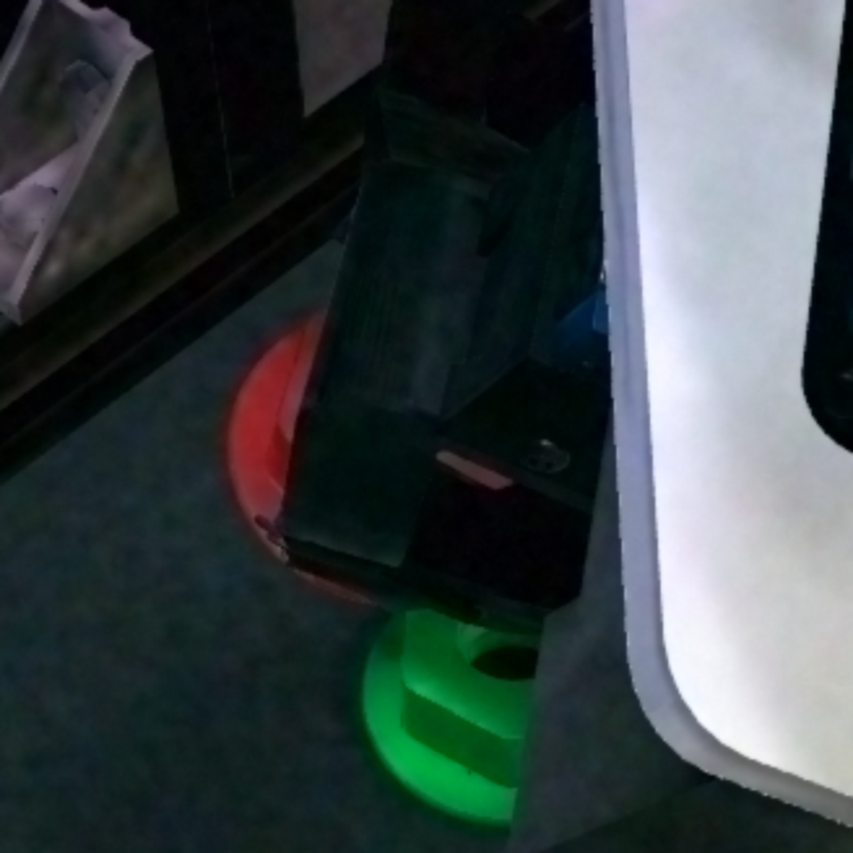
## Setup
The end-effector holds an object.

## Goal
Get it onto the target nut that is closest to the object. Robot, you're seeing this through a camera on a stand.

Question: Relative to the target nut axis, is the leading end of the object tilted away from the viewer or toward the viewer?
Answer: Away
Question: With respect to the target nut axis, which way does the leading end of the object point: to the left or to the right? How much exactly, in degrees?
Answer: 9° left
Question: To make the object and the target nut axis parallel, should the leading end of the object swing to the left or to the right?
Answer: Right
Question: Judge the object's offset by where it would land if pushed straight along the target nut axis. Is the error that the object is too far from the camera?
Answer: Yes
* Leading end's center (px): (392,457)
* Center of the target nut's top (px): (512,631)
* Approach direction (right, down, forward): [0.12, 0.65, 0.75]
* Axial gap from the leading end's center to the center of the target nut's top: 23.1 mm
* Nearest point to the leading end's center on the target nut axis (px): (510,499)
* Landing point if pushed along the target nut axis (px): (402,589)
